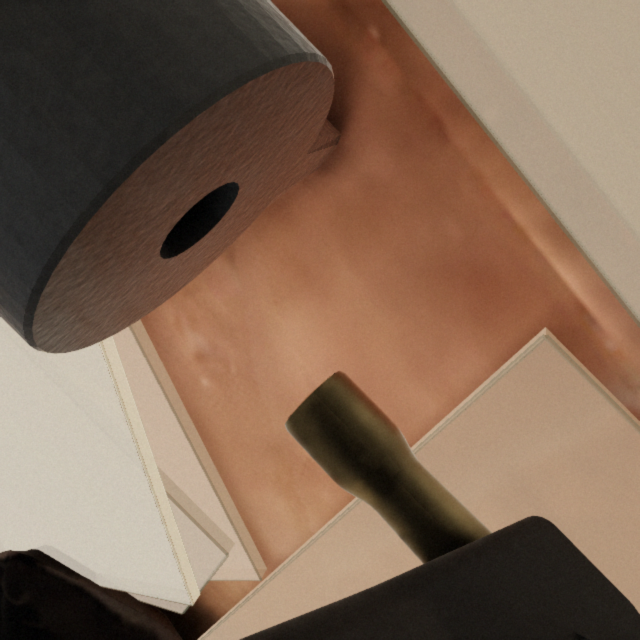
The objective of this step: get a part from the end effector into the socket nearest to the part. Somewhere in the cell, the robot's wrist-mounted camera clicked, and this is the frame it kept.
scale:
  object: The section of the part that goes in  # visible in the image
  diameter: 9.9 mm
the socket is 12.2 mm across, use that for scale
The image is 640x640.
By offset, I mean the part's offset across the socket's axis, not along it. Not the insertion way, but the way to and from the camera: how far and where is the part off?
3.3 mm too far from the camera
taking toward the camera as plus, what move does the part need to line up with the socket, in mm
+3.3 mm
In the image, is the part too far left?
Yes
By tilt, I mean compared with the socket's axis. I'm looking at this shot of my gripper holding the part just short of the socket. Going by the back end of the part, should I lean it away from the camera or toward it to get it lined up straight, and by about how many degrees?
Away from the camera, 13°
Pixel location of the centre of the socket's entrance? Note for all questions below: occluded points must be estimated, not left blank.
[200, 221]
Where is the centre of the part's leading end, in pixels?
[311, 396]
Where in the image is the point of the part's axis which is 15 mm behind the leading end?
[400, 488]
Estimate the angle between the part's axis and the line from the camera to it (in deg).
84°
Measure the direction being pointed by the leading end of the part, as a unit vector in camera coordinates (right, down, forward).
[-0.70, -0.69, 0.20]
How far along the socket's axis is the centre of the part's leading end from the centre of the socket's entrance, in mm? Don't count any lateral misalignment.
24.0 mm
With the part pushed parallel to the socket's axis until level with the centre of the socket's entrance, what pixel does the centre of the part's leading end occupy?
[173, 257]
